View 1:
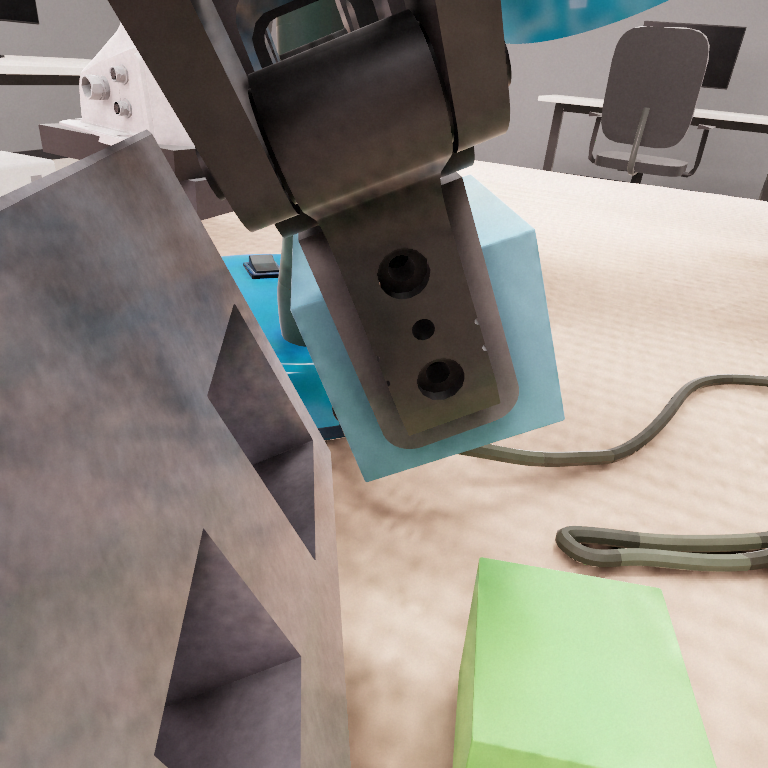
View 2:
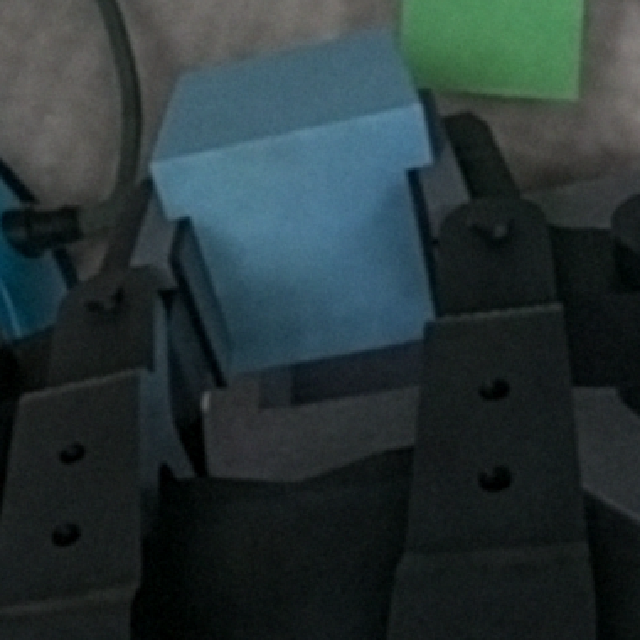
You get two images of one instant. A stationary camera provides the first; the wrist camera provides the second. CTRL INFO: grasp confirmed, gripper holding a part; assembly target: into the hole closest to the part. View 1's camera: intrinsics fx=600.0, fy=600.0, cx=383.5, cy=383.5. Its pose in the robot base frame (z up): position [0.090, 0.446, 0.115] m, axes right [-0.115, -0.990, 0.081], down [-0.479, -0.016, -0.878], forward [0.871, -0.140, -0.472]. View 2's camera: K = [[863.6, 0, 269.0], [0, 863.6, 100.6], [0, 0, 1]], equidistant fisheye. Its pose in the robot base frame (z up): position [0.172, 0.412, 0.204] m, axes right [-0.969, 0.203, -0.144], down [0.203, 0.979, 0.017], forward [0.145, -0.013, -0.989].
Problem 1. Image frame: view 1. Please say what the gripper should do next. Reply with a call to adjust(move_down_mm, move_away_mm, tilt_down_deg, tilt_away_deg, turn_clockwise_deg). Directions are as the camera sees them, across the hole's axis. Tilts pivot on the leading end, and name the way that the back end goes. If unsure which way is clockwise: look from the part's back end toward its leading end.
adjust(8.1, 1.4, -4, -2, 2)

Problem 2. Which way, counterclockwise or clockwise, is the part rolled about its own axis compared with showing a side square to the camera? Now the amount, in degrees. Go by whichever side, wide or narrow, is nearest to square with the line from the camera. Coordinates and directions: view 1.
27.1° counterclockwise
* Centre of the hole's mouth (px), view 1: [272, 423]
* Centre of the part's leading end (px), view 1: [326, 352]
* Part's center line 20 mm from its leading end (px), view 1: [433, 316]
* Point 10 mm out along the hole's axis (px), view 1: [321, 402]
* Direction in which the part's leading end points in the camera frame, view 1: [-0.95, 0.31, 0.06]
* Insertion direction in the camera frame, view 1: [-0.92, 0.38, 0.09]
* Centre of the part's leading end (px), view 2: [336, 288]
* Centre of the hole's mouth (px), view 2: [365, 320]
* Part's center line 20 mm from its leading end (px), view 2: [310, 181]
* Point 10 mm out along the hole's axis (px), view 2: [354, 277]
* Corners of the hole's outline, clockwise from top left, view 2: [267, 275], [455, 239], [485, 372], [257, 411]
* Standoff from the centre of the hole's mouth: 0.0147 m
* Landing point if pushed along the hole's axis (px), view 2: [354, 353]
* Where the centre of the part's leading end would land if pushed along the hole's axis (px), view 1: [252, 383]

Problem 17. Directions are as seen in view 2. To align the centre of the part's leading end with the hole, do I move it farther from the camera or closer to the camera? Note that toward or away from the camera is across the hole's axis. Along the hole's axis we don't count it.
Farther

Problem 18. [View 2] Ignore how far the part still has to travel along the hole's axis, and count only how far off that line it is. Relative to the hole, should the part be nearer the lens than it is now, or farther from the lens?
Farther

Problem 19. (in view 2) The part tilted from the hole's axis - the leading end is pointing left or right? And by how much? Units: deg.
1.1° left
